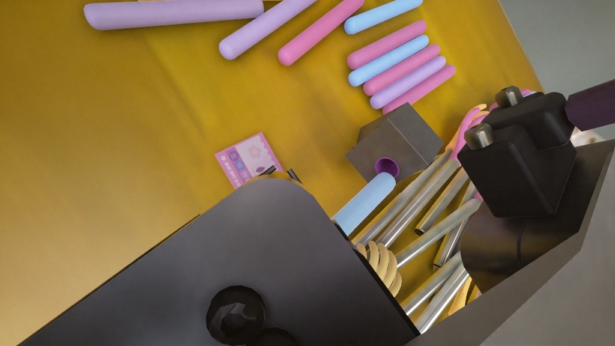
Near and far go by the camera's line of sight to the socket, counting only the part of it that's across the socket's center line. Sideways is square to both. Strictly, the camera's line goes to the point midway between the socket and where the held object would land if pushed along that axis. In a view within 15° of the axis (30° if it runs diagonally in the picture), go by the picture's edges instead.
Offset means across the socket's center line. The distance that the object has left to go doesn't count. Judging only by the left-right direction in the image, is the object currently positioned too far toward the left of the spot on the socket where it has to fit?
No
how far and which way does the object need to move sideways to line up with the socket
4.9 mm left
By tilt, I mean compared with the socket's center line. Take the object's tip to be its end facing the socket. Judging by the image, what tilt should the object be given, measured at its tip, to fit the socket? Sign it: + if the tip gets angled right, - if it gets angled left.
-3°
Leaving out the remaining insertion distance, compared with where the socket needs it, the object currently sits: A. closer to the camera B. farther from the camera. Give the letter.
B
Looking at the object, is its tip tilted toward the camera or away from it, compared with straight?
toward
